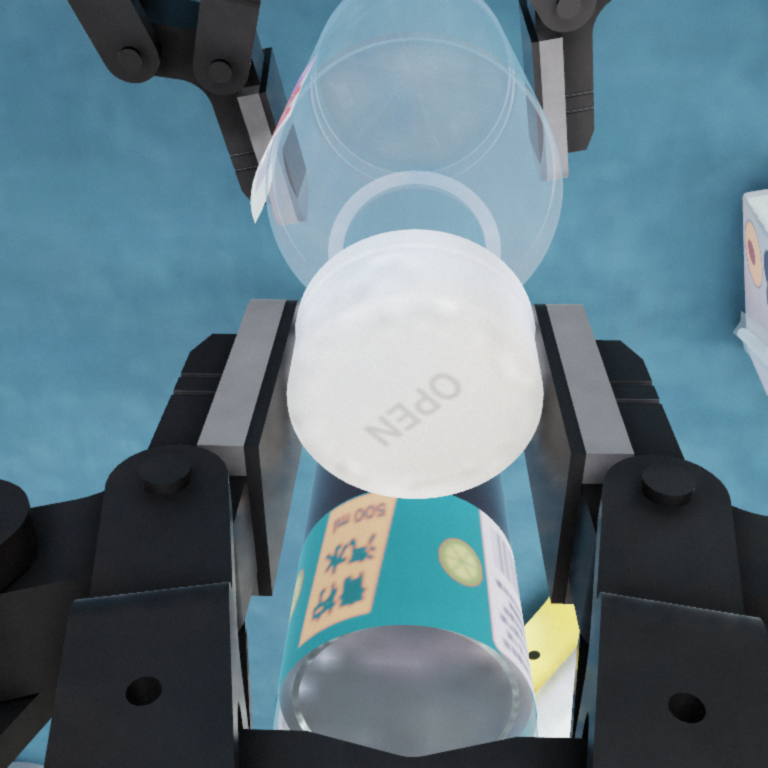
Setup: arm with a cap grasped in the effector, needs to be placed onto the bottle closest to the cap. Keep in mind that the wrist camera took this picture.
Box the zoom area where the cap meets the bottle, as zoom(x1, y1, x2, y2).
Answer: zoom(150, 0, 610, 460)
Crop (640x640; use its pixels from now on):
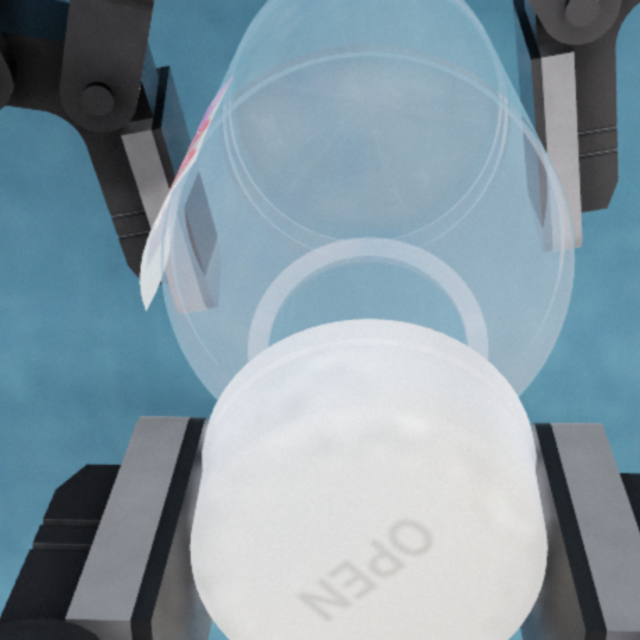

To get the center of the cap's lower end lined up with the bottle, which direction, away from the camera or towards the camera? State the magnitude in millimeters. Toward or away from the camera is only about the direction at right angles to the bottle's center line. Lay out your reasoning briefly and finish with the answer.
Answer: Leading end at (368, 466), bottle at (366, 358)
Gap along the axis ≈ 35.0 mm
Pushed straight on, it lands at (367, 337)
Its miss has a component of 20.9 px towards the camera
Scale that way ≈ 7.51 px/mm
Offset = 20.9 / 7.51 = 2.8 mm
Final answer: 2.8 mm away

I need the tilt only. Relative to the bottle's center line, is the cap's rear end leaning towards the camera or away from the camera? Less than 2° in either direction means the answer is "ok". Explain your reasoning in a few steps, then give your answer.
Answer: Leading end at (368, 466)
10 mm back along its center line: (368, 525)
If it were straight, that would be at (368, 515)
The difference has a component of 10.5 px away from the camera
At about 9.22 px/mm, that's 10.5 / 9.22 = 1.1 mm
Its rear end leans asin(1.1 / 10) = 6° that way, so its leading end points towards the camera
Final answer: away

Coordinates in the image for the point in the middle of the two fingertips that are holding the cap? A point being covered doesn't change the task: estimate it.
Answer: (368, 531)

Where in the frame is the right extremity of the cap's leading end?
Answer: (534, 466)

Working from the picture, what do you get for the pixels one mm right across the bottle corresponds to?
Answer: 8.0

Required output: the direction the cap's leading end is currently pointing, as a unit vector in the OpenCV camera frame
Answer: [0.03, -0.60, 0.80]

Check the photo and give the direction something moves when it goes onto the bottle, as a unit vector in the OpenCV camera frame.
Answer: [0.03, -0.50, 0.86]
